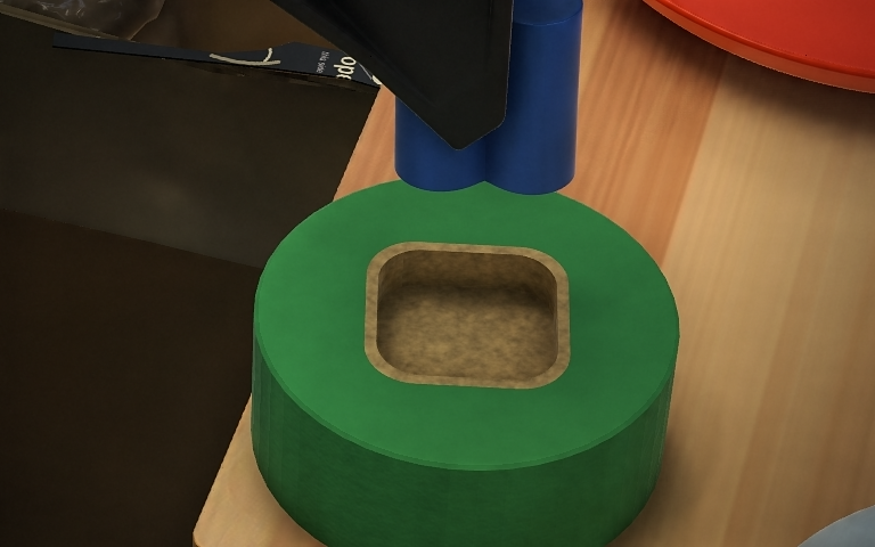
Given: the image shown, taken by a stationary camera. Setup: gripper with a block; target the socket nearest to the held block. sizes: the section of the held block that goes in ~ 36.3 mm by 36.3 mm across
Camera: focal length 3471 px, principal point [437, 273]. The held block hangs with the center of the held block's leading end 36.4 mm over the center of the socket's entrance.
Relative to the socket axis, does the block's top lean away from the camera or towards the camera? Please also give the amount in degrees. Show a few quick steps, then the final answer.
If it were straight, the block would be seen about 49° from end-on
It's seen about 58° from end-on
Its top leans 58 - 49 = 9° away from the camera, so its leading end points towards the camera
Final answer: away, 9°
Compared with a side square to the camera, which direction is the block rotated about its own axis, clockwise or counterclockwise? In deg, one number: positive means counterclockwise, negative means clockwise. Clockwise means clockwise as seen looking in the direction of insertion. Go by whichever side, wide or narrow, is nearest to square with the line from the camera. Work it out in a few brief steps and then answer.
Across its leading end, its midline runs from [396, 141] to [575, 148]
Square to the camera, that would run from [396, 142] to [575, 147]
So it's rolled about 1° clockwise
Final answer: -1
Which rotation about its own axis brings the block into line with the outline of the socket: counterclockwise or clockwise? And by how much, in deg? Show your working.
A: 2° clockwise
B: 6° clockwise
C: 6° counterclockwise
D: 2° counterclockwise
Across its leading end, its midline runs from [396, 141] to [575, 148]
Matched to the socket, that would run from [396, 143] to [575, 146]
So it's rolled about 2° clockwise
Final answer: D
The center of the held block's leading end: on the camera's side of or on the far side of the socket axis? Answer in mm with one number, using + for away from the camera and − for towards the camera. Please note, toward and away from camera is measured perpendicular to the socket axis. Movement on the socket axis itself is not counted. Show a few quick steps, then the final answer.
Leading end at [486, 145], socket at [467, 313]
Gap along the axis ≈ 36.4 mm
Pushed straight in, it lands at [474, 276]
Its miss has a component of 37.9 px away from the camera
Scale that way ≈ 3.3 px/mm
Offset = 37.9 / 3.3 = 11.5 mm
Final answer: +11.5
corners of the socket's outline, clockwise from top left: [379, 247], [556, 256], [558, 382], [374, 373]
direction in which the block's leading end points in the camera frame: [-0.02, 0.82, 0.57]
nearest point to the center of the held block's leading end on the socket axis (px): [478, 182]
